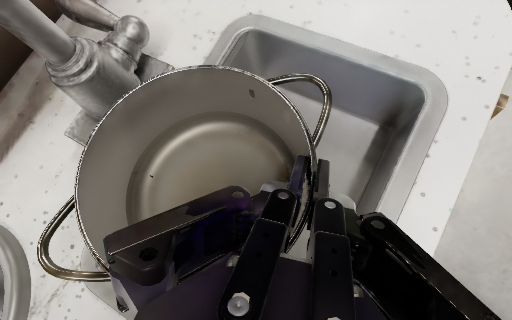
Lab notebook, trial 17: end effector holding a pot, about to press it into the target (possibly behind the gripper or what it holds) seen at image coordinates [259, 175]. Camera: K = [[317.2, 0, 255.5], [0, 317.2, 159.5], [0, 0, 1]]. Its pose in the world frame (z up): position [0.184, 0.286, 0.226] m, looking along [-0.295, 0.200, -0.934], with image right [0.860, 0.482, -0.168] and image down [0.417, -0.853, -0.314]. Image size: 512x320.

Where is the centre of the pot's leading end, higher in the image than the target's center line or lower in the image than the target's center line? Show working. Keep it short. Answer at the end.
Lower end at (216, 196), target at (259, 175)
Gap along the axis ≈ 4.4 mm
Pushed straight in, it lands at (218, 197)
Its miss has a component of 20.0 px toward the bottom of the picture
Scale that way ≈ 1.36 px/mm
Offset = 20.0 / 1.36 = 14.7 mm
Answer: lower

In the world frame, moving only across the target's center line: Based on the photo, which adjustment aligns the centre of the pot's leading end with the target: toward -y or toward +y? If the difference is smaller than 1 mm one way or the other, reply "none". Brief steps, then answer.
Move to the right ≈ 29.9 mm, along [0.87, 0.49, 0.00]
Move toward the bottom of the picture ≈ -14.7 mm, along [0.49, -0.87, 0.00]
y: 29.9 × 0.49 + -14.7 × -0.87 = 27.4 mm
Answer: +y

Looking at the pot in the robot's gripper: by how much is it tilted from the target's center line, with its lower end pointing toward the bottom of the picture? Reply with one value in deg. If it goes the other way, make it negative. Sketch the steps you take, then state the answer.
Lower end at (216, 196)
50 mm back along its center line: (197, 173)
If it were straight, that would be at (191, 177)
The difference has a component of 3.2 px toward the top of the picture
At about 1.73 px/mm, that's 3.2 / 1.73 = 1.8 mm
Its top leans asin(1.8 / 50) = 2° that way, so its lower end points toward the bottom of the picture
Answer: 2

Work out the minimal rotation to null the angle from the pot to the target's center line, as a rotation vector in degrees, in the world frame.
[4, -2, 0]

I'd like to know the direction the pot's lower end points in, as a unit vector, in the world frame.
[-0.04, -0.07, -1.00]

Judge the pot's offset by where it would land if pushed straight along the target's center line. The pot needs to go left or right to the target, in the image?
Right

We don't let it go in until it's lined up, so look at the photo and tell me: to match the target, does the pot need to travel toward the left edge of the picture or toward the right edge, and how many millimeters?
Toward the right edge, 29.9 mm

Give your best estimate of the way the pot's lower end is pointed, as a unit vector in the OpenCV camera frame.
[0.10, 0.35, 0.93]

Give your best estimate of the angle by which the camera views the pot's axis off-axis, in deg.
19°
